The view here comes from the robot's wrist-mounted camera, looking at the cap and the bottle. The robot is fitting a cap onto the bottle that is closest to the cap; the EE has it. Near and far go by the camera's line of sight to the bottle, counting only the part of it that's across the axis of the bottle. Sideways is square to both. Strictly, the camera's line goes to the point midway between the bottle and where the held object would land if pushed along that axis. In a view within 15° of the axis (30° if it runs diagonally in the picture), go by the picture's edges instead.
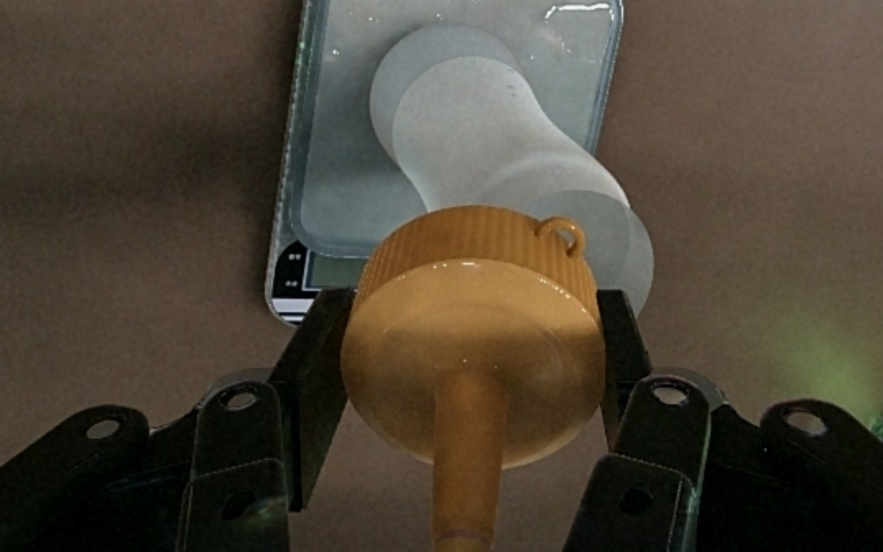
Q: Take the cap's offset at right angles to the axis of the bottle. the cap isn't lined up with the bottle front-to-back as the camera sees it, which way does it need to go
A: back, away from the camera
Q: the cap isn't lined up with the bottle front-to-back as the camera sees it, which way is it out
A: forward, toward the camera
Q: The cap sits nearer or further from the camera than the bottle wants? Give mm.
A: Nearer, 10.6 mm.
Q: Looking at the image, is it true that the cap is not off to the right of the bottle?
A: Yes
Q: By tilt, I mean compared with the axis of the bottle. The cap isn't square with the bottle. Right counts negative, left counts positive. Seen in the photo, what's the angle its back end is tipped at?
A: 17°
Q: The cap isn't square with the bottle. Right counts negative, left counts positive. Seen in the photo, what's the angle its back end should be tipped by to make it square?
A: -17°
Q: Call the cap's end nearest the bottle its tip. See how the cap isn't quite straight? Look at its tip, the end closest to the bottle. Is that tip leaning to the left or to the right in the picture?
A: Right
